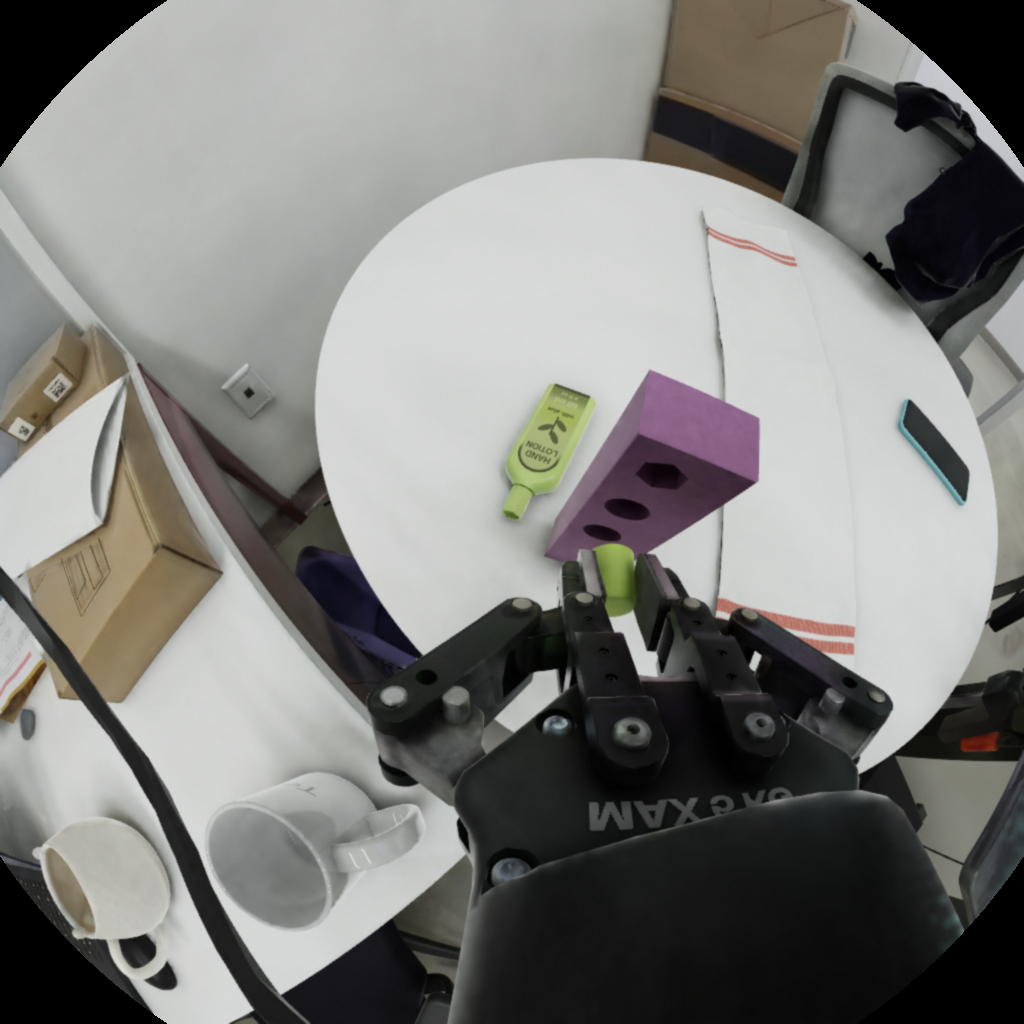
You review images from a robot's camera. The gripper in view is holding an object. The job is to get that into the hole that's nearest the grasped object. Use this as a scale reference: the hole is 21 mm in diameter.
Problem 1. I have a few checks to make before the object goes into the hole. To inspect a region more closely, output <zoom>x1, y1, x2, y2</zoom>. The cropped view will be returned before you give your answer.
<zoom>520, 450, 690, 620</zoom>
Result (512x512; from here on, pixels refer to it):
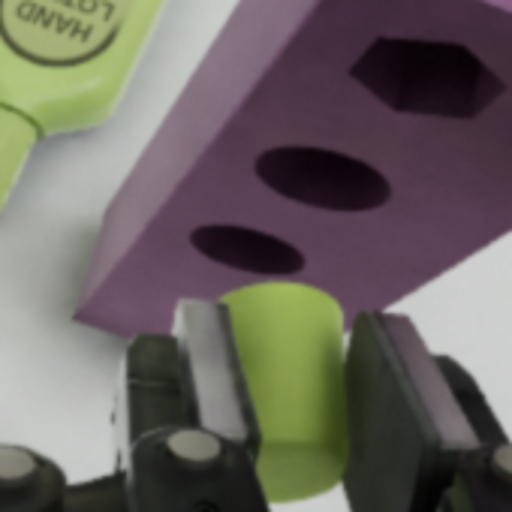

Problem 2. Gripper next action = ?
Tilt the object's back end 15° left and 15° farther from the camera, pivoting on its leading end. Move the object 2 mm right and 3 mm farther from the camera. Then push it straight in.

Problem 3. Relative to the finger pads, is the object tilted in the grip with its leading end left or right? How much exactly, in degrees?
1° left

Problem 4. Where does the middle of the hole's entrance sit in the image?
x=322, y=180

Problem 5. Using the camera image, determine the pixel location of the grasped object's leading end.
x=272, y=319

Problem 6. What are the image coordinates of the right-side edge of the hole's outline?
x=390, y=195

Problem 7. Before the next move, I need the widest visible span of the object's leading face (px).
140

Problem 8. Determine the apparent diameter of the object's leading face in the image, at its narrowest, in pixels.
75

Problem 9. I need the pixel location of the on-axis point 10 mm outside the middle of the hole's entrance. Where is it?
x=308, y=241

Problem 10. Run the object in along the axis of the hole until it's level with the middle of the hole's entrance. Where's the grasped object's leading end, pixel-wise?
x=308, y=166
